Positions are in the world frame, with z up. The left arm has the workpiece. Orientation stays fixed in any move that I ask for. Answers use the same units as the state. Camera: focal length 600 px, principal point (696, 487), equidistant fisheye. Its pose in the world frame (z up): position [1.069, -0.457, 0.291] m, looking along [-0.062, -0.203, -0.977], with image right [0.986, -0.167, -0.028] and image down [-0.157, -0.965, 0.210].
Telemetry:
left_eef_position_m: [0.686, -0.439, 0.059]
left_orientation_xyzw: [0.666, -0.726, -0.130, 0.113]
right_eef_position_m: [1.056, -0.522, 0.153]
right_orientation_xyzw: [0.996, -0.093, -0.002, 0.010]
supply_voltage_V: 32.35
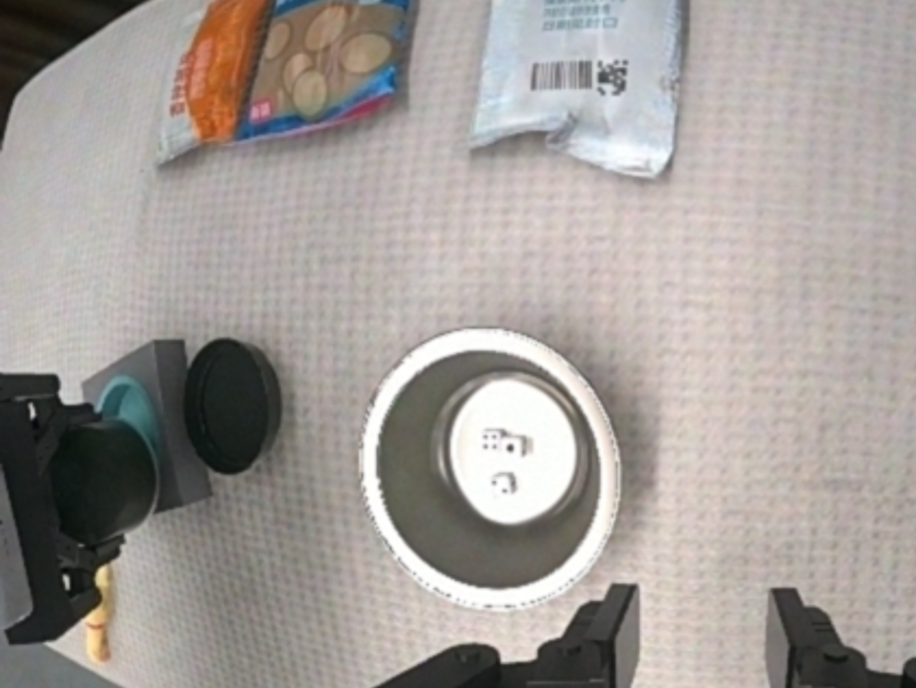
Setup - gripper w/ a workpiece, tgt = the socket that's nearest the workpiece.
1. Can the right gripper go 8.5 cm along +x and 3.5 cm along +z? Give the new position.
[1.141, -0.522, 0.188]
